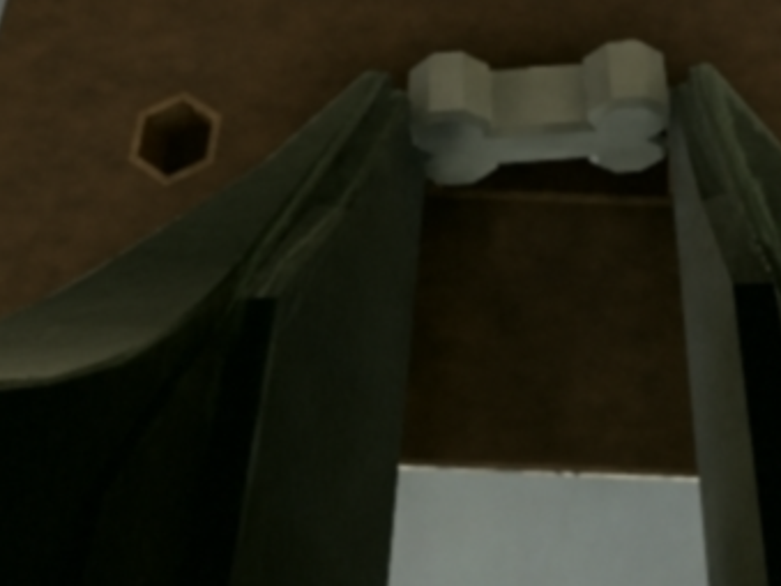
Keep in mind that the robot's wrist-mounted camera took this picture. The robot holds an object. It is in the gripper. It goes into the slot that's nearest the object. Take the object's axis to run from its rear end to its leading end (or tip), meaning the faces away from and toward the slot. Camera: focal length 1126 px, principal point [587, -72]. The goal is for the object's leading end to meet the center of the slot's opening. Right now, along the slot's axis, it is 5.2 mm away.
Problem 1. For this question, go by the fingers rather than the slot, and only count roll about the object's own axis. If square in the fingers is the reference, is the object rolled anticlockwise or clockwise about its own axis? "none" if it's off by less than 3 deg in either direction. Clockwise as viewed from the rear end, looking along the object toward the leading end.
none

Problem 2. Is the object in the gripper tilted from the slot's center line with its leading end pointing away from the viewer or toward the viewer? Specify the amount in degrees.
15 deg toward

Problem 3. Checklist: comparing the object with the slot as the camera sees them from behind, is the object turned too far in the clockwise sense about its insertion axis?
No

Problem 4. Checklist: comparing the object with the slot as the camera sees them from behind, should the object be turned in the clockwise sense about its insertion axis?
Yes

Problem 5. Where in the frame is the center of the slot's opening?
[555, 153]

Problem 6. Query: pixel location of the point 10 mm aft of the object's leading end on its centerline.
[539, 107]

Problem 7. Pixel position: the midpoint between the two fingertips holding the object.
[536, 67]

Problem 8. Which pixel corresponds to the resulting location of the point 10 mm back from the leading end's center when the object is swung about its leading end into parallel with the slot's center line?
[541, 125]

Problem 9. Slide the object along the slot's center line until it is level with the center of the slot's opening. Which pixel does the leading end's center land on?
[543, 157]
